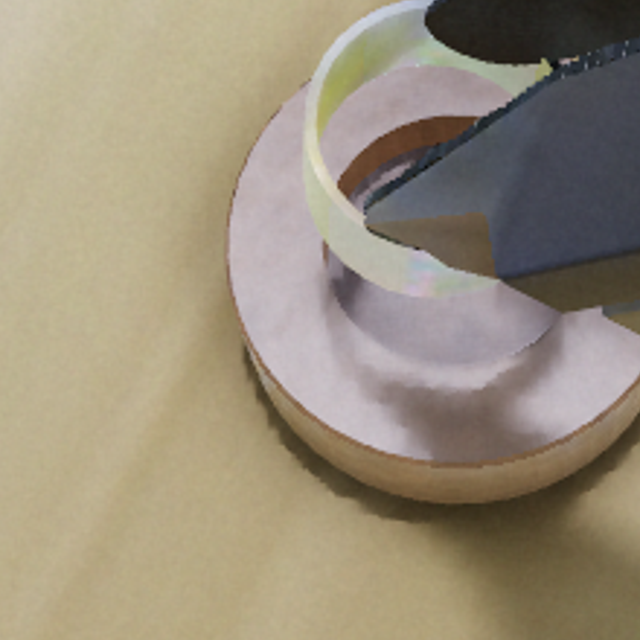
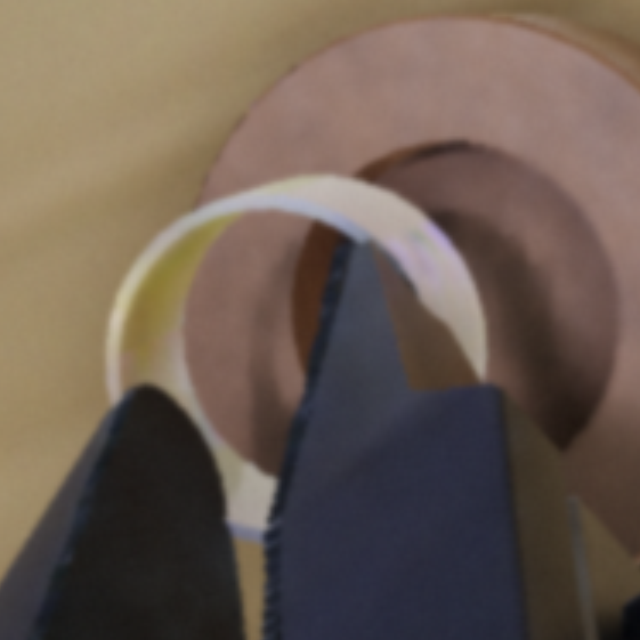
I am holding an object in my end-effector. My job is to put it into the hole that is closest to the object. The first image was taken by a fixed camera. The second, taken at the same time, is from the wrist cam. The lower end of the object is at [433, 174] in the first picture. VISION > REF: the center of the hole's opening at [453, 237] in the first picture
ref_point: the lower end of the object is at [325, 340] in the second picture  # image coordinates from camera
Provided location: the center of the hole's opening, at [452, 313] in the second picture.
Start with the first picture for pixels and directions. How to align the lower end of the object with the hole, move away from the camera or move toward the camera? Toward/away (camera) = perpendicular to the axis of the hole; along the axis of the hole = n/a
away
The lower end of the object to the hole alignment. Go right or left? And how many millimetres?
1.3 mm right
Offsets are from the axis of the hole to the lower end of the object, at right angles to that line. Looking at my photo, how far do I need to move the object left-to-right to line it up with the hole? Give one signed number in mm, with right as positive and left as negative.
+1.3 mm
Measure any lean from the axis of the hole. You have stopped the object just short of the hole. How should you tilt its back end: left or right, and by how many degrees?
Left, 5°
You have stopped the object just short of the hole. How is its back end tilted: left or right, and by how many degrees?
Right, 5°
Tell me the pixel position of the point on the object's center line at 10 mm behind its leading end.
[440, 126]
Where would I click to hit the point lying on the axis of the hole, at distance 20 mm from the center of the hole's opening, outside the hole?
[448, 153]
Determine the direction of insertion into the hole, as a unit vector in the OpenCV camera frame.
[0.09, 0.38, 0.92]
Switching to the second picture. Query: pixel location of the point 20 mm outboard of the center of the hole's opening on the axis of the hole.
[346, 341]
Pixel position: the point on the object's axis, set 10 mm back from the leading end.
[274, 367]
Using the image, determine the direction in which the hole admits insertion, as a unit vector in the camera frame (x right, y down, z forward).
[0.38, 0.05, 0.92]
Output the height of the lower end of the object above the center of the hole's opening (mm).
18.8
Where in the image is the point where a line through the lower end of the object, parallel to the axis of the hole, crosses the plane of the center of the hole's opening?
[426, 314]
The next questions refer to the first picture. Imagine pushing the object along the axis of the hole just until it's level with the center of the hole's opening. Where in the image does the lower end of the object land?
[439, 251]
